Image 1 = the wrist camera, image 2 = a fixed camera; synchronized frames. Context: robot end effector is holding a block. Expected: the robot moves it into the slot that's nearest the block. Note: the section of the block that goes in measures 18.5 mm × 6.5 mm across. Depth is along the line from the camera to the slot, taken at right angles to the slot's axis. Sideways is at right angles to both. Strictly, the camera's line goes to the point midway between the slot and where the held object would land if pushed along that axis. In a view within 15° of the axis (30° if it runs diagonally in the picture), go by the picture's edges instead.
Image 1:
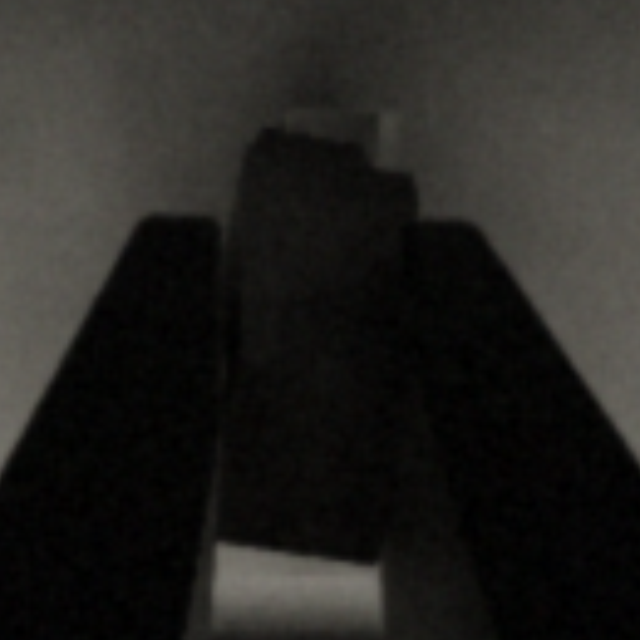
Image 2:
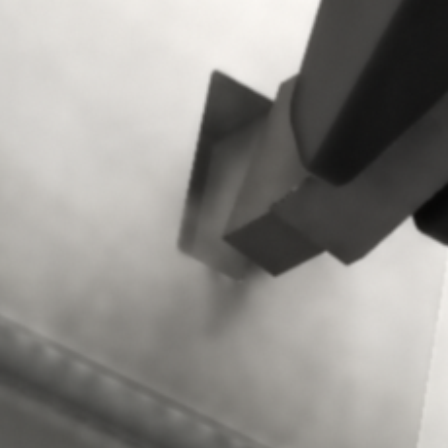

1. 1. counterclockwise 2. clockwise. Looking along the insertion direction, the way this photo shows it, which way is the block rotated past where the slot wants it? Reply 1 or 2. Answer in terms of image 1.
2
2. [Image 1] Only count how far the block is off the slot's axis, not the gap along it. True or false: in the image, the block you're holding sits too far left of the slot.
True
